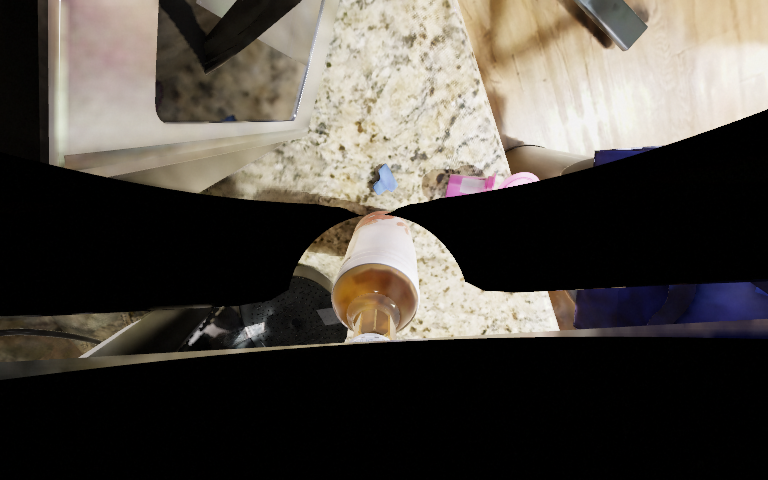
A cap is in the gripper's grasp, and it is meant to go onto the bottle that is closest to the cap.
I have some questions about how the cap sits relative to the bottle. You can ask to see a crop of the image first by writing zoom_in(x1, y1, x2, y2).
zoom_in(320, 290, 420, 390)
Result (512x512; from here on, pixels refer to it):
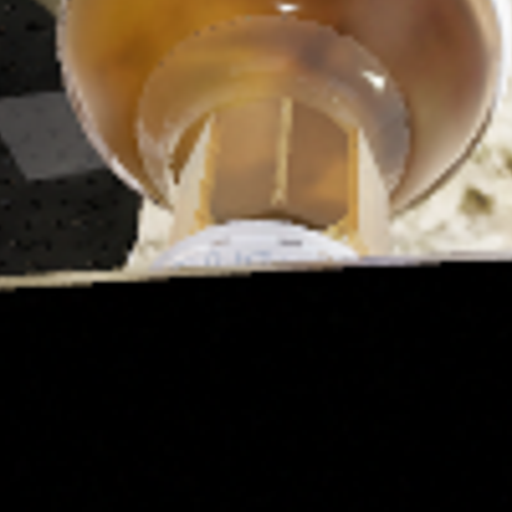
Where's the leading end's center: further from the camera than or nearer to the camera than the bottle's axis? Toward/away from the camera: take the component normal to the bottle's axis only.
Nearer
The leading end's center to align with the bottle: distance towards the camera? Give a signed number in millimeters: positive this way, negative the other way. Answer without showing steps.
-4.5
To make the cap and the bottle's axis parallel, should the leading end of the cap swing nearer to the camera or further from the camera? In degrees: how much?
Nearer, 4.5 degrees
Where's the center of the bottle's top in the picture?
[273, 294]
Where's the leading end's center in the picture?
[263, 351]
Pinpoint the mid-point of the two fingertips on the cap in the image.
[258, 356]
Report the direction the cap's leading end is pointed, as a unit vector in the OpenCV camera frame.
[0.03, -0.26, 0.97]
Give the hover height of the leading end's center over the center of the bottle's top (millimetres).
15.5 mm
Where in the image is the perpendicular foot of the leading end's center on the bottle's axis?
[265, 387]
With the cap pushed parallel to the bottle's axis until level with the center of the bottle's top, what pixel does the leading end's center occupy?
[272, 260]
